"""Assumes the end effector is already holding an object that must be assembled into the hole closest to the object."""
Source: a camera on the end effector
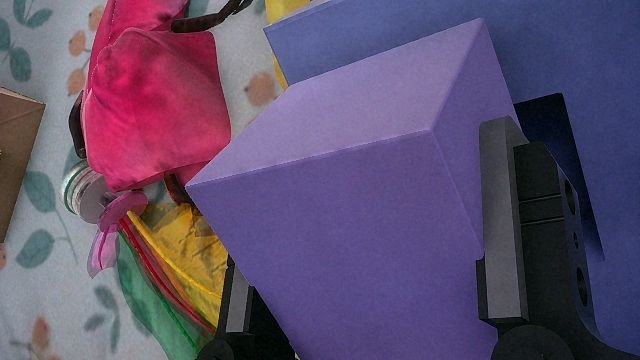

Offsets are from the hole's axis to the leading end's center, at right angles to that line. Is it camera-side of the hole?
Yes.
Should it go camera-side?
No.
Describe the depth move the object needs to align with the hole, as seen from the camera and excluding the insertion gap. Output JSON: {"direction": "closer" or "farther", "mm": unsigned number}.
{"direction": "farther", "mm": 18.2}
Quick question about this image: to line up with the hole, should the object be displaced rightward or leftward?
It should be displaced rightward.
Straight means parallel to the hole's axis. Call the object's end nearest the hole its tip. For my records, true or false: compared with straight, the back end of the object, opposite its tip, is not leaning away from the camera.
False
